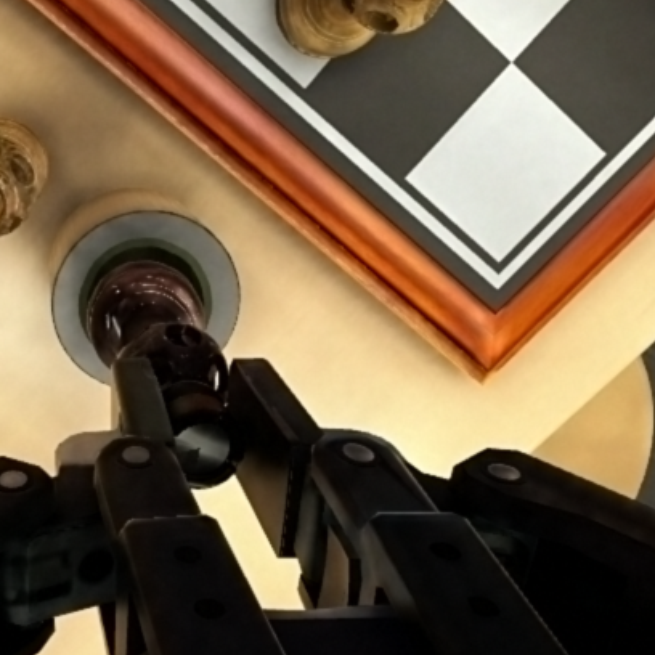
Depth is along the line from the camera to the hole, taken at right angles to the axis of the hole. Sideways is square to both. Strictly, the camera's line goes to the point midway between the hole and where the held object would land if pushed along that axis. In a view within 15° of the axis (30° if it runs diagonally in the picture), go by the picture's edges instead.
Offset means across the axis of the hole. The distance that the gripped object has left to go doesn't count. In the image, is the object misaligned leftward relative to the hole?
Yes

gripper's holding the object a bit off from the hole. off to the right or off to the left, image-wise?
to the left
